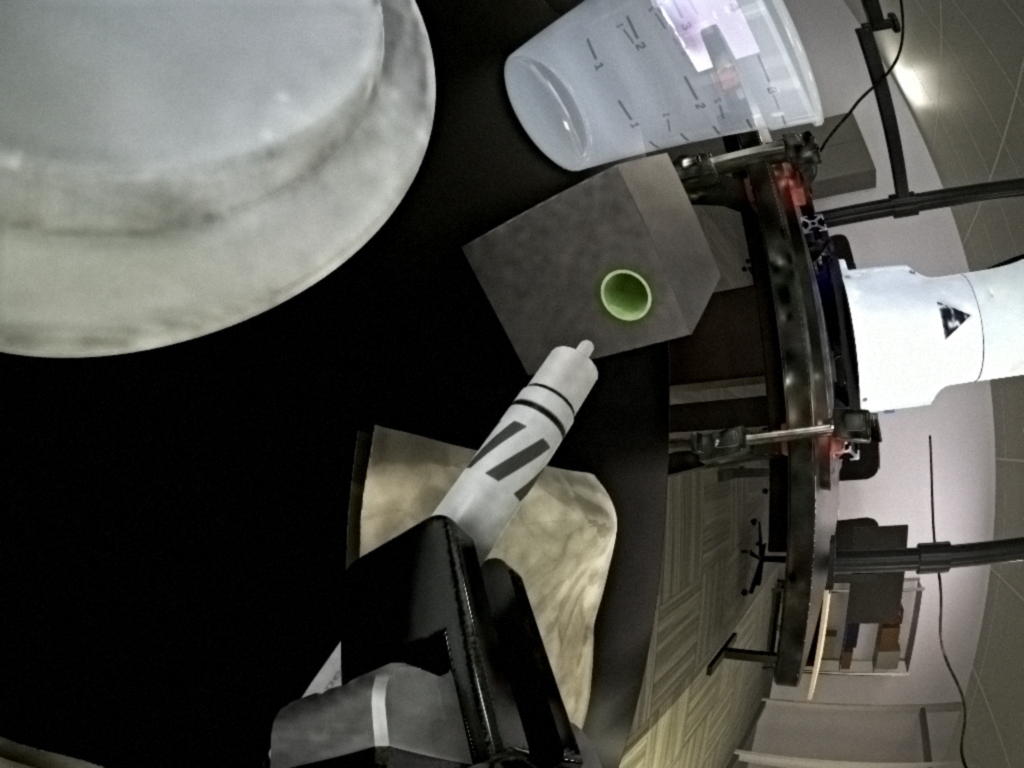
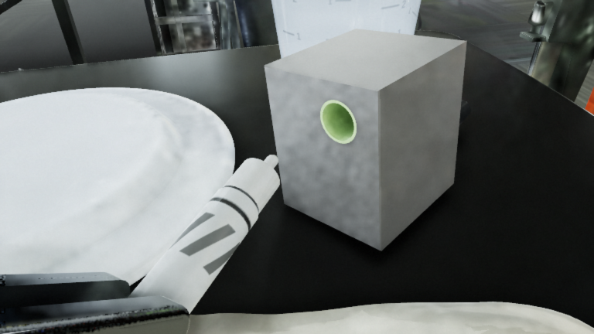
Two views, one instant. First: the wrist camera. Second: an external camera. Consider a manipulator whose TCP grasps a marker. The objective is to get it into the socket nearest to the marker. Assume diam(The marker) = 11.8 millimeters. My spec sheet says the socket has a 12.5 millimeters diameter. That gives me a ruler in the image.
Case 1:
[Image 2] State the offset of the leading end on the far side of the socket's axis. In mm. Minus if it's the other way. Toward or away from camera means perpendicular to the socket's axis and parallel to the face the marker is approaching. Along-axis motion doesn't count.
-1.6
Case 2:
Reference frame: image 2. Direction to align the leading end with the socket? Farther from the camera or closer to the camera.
Farther
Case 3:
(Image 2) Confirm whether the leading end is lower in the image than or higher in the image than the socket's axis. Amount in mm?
Higher, 0.4 mm
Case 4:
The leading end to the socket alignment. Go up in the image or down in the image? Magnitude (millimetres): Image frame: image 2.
Down, 0.4 mm
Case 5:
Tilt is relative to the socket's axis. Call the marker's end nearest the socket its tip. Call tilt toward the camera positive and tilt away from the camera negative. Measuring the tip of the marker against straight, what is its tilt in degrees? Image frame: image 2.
-6°
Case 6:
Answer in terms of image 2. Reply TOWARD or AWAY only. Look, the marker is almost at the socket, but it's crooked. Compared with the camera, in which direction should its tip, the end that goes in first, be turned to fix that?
TOWARD
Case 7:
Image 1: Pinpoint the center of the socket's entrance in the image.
(625, 295)
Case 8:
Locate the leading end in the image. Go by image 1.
(589, 342)
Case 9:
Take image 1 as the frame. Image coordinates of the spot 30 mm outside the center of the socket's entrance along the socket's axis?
(578, 344)
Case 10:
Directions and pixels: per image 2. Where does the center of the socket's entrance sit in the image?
(337, 122)
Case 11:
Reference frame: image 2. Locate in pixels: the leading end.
(275, 156)
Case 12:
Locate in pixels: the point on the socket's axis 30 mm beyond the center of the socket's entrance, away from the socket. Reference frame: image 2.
(266, 163)
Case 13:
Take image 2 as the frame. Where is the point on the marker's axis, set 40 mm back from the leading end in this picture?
(183, 274)
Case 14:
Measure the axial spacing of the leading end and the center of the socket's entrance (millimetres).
27.6 mm
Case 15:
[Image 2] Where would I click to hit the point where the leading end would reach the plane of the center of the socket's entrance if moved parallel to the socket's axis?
(340, 119)
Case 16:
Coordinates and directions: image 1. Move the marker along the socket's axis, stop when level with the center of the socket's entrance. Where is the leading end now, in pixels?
(631, 297)
